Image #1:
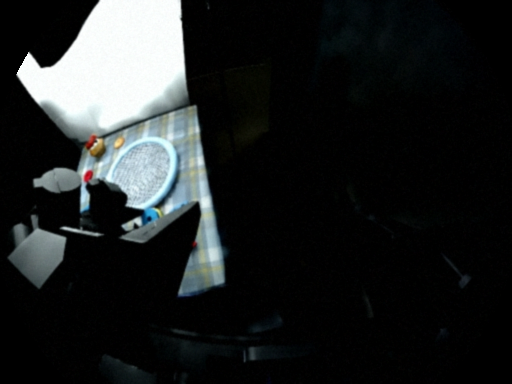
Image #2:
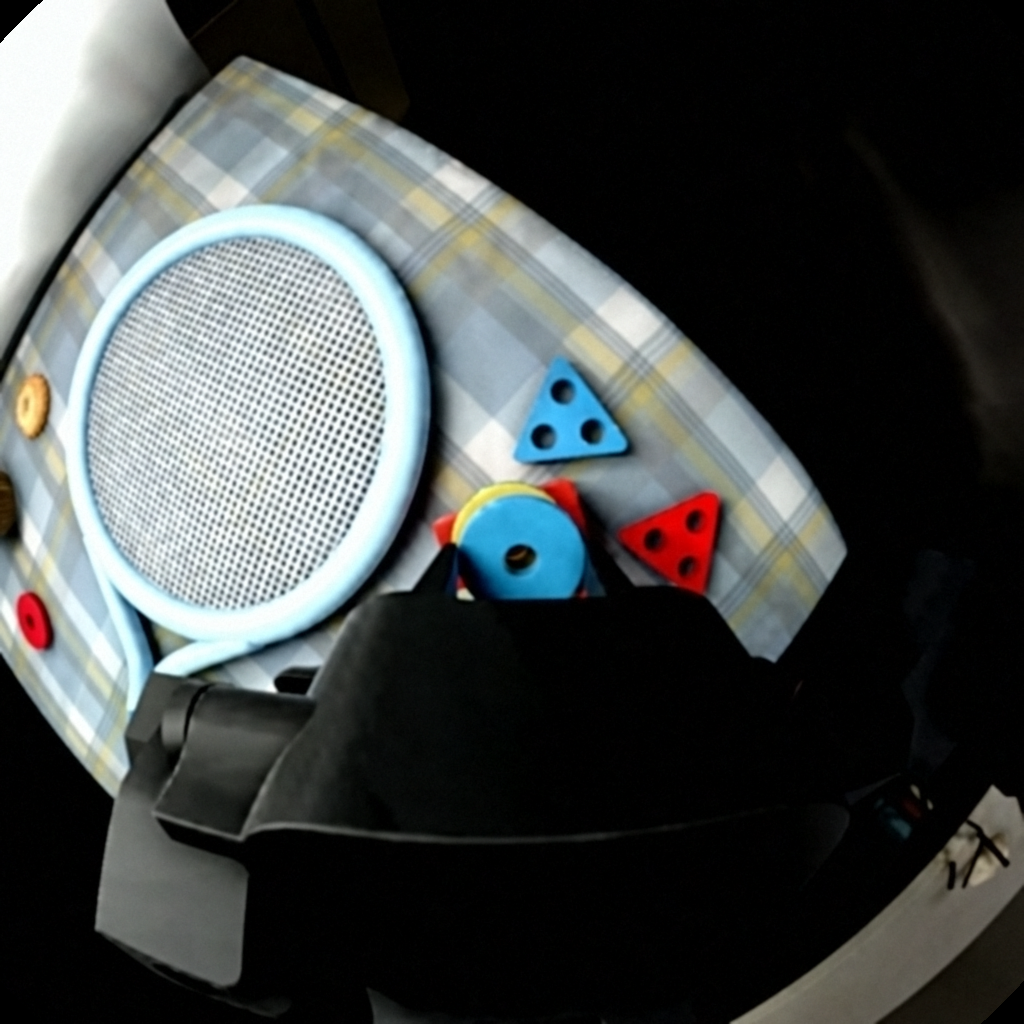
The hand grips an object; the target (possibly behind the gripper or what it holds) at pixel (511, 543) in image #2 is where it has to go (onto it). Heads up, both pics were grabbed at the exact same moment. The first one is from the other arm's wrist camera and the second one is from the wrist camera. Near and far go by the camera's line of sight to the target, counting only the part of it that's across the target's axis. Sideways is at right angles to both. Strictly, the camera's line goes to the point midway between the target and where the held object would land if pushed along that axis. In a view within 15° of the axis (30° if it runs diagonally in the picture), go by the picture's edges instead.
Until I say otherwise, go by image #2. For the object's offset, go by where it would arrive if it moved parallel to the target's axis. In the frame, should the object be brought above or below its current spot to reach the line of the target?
Above
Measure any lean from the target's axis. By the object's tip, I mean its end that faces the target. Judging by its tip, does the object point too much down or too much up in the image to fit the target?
up
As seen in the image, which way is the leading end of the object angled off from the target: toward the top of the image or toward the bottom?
top
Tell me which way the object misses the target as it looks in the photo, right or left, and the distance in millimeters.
Right, 3.1 millimeters
